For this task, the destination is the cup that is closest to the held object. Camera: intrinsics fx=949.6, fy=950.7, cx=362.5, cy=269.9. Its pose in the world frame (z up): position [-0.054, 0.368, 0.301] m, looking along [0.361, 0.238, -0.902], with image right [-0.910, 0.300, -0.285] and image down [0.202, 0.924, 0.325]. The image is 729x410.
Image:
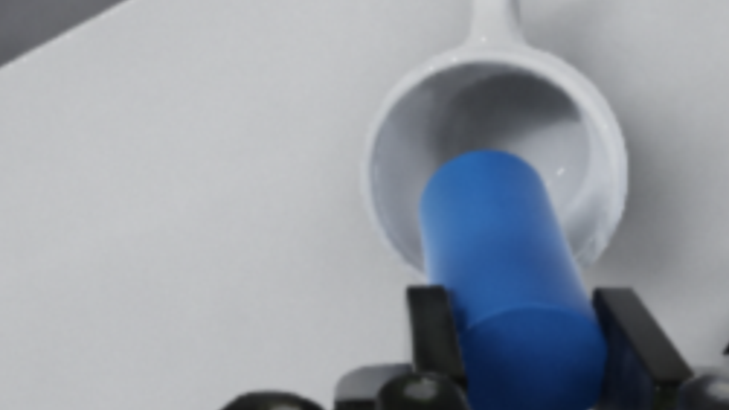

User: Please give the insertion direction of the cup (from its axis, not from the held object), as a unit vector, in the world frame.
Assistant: [0.00, 0.00, -1.00]

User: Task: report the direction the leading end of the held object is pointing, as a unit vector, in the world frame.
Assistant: [0.21, -0.28, -0.93]

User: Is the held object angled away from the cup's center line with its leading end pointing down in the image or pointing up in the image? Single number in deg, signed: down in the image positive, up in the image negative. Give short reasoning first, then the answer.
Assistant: Leading end at (483, 208)
50 mm back along its center line: (516, 338)
If it were straight, that would be at (434, 283)
The difference has a component of 52.8 px down in the image
At about 5.19 px/mm, that's 52.8 / 5.19 = 10.2 mm
Its back end leans asin(10.2 / 50) = 12° that way, so its leading end points up in the image
Final answer: -12

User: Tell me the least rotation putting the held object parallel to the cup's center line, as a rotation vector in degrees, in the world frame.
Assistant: [17, 12, 0]

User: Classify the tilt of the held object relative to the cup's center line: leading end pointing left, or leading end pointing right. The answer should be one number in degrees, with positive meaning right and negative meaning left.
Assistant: -17

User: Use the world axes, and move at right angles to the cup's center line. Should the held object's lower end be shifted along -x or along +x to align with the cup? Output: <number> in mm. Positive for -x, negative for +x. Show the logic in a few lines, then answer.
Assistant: Move right ≈ -1.1 mm, along [-0.95, 0.31, 0.00]
Move down in the image ≈ -2.7 mm, along [0.31, 0.95, 0.00]
x: -1.1 × -0.95 + -2.7 × 0.31 = 0.2 mm
Final answer: -0.2

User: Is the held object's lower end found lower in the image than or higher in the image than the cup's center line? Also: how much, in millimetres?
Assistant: 2.7 mm lower

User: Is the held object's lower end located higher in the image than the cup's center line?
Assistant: no
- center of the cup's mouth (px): (486, 185)
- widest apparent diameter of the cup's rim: 240 px
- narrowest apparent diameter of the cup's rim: 231 px
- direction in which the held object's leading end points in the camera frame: [-0.01, -0.52, 0.85]
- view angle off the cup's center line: 17°
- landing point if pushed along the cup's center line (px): (490, 196)
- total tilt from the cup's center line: 21°
